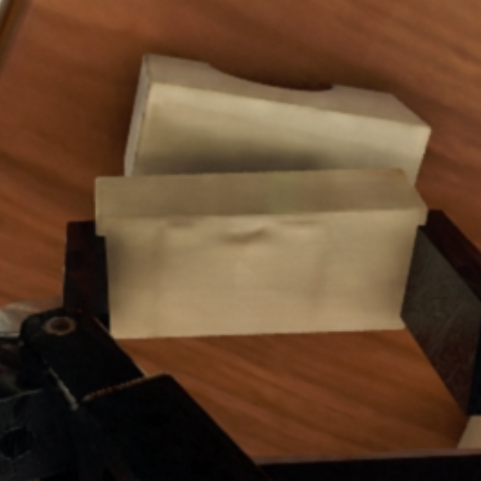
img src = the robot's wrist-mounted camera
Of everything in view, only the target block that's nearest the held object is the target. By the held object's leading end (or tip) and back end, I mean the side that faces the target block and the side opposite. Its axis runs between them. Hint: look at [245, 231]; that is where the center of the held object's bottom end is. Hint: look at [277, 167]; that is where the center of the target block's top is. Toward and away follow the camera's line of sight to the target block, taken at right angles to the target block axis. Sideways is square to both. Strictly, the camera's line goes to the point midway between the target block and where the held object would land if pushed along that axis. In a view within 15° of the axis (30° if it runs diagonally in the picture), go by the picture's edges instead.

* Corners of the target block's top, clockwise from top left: [148, 79], [435, 126], [397, 248], [124, 207]
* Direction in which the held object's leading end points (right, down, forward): [-0.03, -0.52, 0.86]
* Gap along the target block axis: 14.5 mm
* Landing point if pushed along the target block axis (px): [235, 204]

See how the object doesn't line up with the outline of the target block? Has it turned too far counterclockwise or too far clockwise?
counterclockwise

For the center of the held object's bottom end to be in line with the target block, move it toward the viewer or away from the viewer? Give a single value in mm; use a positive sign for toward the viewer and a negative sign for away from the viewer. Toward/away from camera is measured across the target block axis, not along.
4.0

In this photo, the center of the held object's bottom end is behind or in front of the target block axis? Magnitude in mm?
4.0 mm behind

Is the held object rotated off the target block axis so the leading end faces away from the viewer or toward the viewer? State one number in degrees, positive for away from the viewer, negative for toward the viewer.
-10

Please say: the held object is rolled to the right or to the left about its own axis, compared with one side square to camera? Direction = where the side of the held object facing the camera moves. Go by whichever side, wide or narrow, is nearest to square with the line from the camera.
Right
